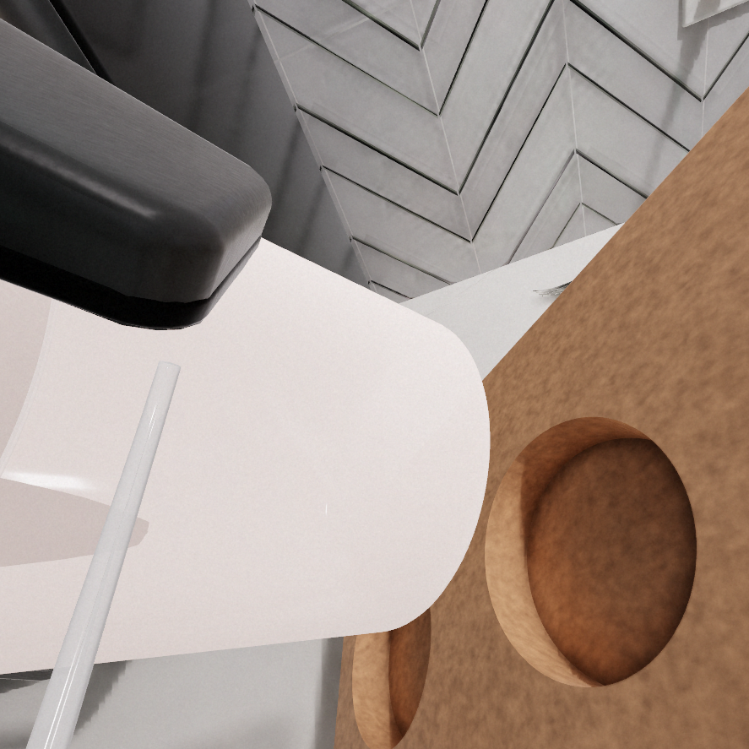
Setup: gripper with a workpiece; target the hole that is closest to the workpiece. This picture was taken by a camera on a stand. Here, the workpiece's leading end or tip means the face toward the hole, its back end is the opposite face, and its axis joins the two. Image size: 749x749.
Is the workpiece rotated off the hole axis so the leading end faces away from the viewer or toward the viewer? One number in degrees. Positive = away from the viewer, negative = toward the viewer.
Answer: 8
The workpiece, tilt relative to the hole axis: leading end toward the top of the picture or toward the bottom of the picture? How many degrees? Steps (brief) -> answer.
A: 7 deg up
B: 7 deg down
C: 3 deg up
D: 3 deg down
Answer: Leading end at (398, 465)
30 mm back along its center line: (176, 423)
If it were straight, that would be at (188, 394)
The difference has a component of 31.1 px toward the bottom of the picture
At about 8.53 px/mm, that's 31.1 / 8.53 = 3.6 mm
Its back end leans asin(3.6 / 30) = 7° that way, so its leading end points toward the top of the picture
=> A
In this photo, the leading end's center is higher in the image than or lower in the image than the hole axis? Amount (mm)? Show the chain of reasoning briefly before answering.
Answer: Leading end at (398, 465), hole at (563, 534)
Gap along the axis ≈ 36.0 mm
Pushed straight in, it lands at (566, 522)
Its miss has a component of 12.2 px toward the top of the picture
Scale that way ≈ 5.45 px/mm
Offset = 12.2 / 5.45 = 2.2 mm
=> 2.2 mm higher
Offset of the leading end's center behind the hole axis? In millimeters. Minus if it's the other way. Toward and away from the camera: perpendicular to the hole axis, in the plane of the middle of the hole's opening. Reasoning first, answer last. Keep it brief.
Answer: Leading end at (398, 465), hole at (563, 534)
Gap along the axis ≈ 36.0 mm
Pushed straight in, it lands at (566, 522)
Its miss has a component of 0.5 px away from the viewer
Scale that way ≈ 4.22 px/mm
Offset = 0.5 / 4.22 = 0.1 mm
=> 0.1
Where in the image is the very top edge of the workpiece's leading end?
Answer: (427, 332)
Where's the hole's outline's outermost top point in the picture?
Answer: (592, 416)
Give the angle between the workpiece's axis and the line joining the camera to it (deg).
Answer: 60
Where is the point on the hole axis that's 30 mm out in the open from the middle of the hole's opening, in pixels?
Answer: (427, 490)
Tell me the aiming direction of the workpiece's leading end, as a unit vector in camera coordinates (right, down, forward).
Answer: [0.82, 0.24, 0.51]
